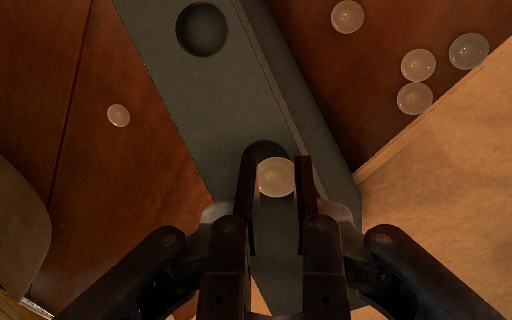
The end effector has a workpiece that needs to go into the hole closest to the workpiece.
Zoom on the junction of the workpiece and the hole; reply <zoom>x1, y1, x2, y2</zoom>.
<zoom>200, 110, 330, 240</zoom>
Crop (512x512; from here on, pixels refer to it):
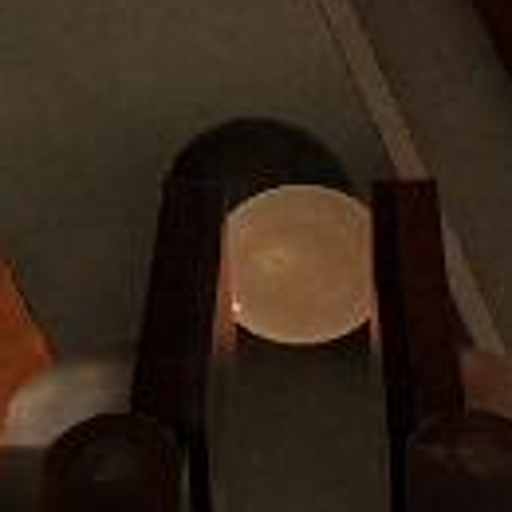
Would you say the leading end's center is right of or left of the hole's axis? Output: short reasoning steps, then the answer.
Leading end at [301, 243], hole at [254, 213]
Gap along the axis ≈ 5.3 mm
Pushed straight in, it lands at [304, 229]
Its miss has a component of 52.5 px right
Scale that way ≈ 8.8 px/mm
Offset = 52.5 / 8.8 = 6.0 mm
Answer: Right
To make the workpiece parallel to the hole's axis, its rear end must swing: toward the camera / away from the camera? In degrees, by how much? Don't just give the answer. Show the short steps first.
Leading end at [301, 243]
10 mm back along its center line: [299, 301]
If it were straight, that would be at [294, 270]
The difference has a component of 29.6 px away from the camera
At about 9.06 px/mm, that's 29.6 / 9.06 = 3.3 mm
Its rear end leans asin(3.3 / 10) = 19° that way, so its leading end points toward the camera
Answer: Toward, 19°
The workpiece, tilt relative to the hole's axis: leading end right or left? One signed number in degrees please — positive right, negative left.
-9
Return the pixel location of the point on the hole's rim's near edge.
[284, 120]
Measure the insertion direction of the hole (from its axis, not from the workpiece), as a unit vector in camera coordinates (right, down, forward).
[0.12, -0.26, 0.96]
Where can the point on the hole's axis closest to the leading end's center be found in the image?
[250, 226]
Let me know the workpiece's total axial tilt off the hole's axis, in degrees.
21°
